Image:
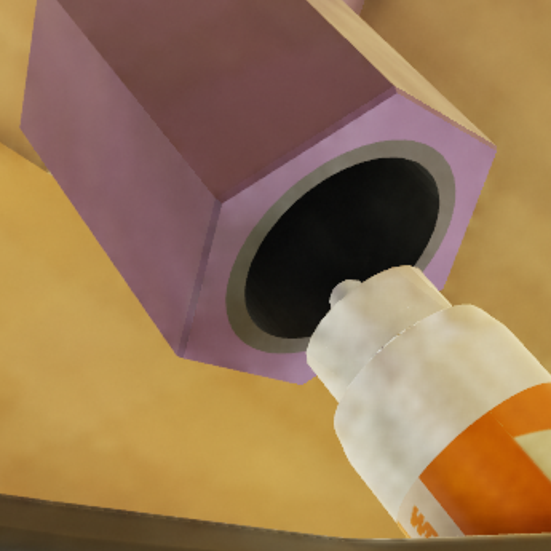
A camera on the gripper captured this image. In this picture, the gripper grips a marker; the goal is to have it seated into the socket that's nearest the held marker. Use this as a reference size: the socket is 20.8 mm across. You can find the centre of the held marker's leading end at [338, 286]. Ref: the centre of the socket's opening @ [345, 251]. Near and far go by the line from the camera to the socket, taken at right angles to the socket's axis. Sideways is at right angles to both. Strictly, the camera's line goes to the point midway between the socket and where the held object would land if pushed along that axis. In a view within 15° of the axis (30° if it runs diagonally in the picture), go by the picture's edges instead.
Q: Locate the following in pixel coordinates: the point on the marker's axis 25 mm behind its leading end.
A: [523, 506]
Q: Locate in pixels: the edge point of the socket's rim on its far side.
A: [384, 297]
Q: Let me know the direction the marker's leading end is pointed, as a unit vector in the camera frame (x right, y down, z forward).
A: [-0.59, -0.65, 0.48]
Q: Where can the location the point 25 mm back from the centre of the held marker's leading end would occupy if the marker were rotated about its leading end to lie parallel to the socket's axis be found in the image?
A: [515, 496]
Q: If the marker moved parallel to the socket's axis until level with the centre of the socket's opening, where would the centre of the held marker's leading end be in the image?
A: [318, 262]
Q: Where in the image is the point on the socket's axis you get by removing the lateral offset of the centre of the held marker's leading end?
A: [366, 274]
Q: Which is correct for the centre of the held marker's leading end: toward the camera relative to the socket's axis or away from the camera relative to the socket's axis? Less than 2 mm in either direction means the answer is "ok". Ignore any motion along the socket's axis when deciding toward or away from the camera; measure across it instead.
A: ok
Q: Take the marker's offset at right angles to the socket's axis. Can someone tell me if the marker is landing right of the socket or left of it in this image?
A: It's landing left of it.
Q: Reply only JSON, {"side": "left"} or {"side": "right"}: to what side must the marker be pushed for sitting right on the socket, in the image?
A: {"side": "right"}
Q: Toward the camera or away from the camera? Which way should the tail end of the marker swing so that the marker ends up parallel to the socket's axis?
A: Toward
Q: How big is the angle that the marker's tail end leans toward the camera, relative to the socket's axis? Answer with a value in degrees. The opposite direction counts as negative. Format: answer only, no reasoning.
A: -7
